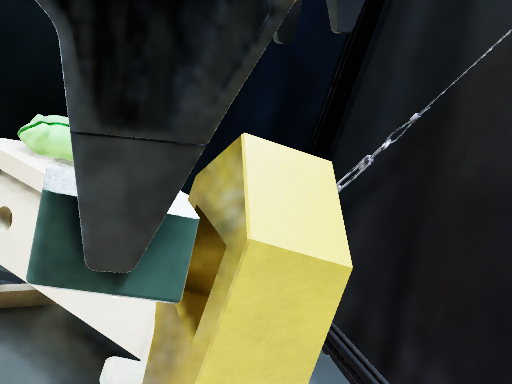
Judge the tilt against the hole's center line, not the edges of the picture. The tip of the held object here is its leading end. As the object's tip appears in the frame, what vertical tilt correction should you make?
Tip tilted down

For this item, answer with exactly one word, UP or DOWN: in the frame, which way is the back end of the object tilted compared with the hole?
DOWN

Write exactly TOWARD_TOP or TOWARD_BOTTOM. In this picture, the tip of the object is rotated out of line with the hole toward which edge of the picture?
TOWARD_TOP

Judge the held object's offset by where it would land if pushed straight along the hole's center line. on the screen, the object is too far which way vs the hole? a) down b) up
b

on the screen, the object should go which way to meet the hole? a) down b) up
a

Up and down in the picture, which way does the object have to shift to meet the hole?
Down

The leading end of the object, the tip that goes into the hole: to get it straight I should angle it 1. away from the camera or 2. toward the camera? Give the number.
1
